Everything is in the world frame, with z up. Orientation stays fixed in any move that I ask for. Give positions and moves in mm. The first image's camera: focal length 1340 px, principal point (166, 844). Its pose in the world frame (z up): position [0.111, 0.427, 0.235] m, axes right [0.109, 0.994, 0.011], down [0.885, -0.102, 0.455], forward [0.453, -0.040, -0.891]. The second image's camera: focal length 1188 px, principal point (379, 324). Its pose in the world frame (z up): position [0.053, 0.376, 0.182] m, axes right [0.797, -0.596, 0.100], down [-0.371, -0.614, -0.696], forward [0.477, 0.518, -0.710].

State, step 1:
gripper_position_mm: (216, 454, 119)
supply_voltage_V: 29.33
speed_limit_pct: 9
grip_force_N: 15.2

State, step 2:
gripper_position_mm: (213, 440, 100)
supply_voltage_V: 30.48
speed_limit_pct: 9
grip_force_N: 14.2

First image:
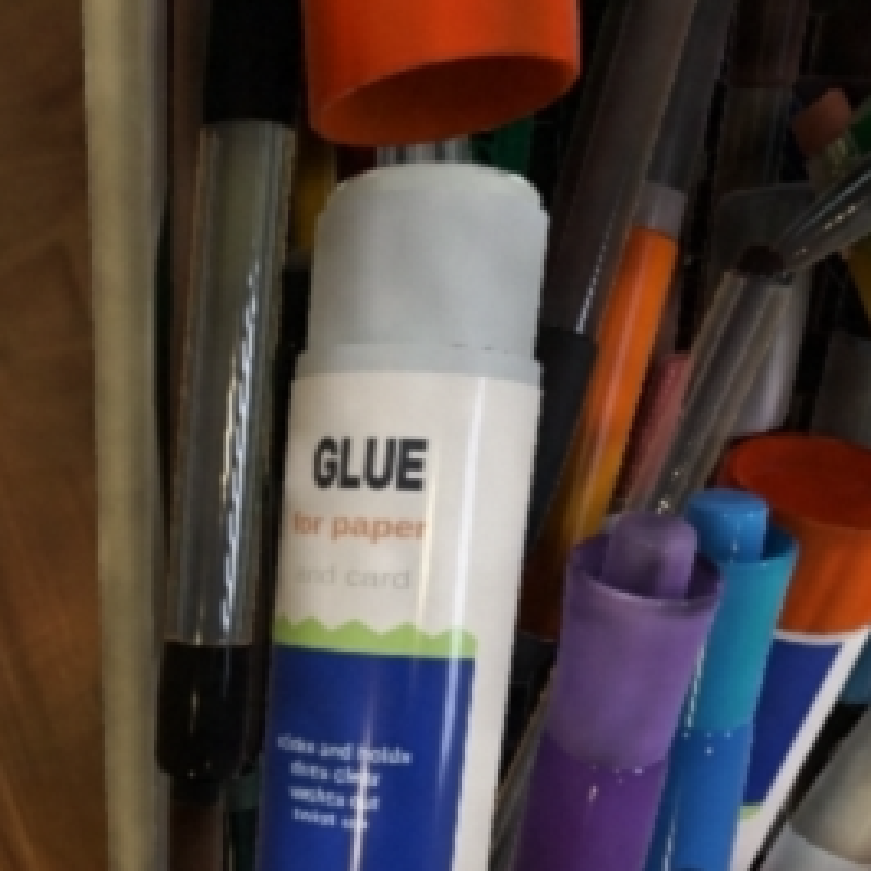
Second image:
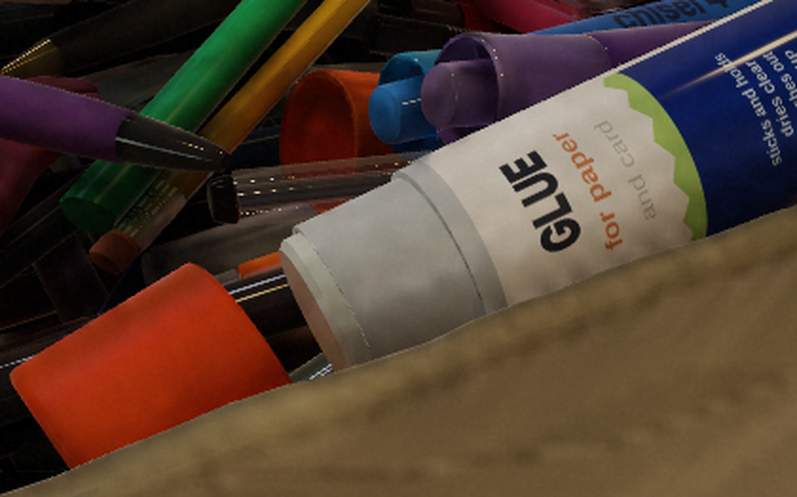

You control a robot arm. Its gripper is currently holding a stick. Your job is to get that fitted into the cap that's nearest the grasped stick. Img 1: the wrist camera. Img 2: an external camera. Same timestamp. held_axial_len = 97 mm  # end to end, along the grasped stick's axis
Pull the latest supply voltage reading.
30.48 V

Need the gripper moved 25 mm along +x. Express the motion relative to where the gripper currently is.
(25, 0, 0)
